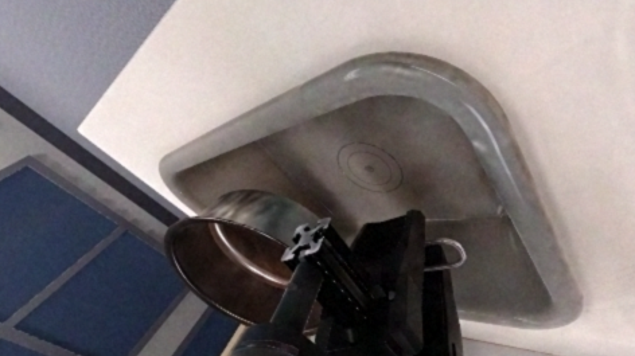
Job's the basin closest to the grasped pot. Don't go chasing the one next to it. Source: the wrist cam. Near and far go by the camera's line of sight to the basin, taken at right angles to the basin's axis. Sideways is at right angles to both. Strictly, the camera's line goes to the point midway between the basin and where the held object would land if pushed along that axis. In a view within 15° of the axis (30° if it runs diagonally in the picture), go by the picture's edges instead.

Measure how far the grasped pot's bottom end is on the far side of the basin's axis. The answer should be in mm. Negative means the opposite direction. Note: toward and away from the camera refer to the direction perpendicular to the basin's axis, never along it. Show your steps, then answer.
Leading end at (279, 240), basin at (330, 242)
Gap along the axis ≈ 8.4 mm
Pushed straight in, it lands at (287, 228)
Its miss has a component of 8.6 px away from the camera
Scale that way ≈ 0.62 px/mm
Offset = 8.6 / 0.62 = 13.9 mm
So: 13.9
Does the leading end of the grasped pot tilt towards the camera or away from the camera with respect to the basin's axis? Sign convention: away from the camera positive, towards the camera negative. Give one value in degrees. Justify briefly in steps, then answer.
If it were straight, the grasped pot would be seen about 73° from end-on
It's seen about 61° from end-on
Its back end leans 73 - 61 = 12° towards the camera, so its leading end points away from the camera
So: 12
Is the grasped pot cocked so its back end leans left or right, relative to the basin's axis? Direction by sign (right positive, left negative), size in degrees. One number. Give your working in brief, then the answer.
Leading end at (279, 240)
20 mm back along its center line: (259, 270)
If it were straight, that would be at (257, 272)
The difference has a component of 0.4 px right
At about 1.78 px/mm, that's 0.4 / 1.78 = 0.2 mm
Its back end leans asin(0.2 / 20) = 1° that way, so its leading end points left
So: 1
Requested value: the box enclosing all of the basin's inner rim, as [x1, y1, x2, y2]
[154, 64, 571, 331]
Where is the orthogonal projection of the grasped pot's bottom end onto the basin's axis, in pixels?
(324, 255)
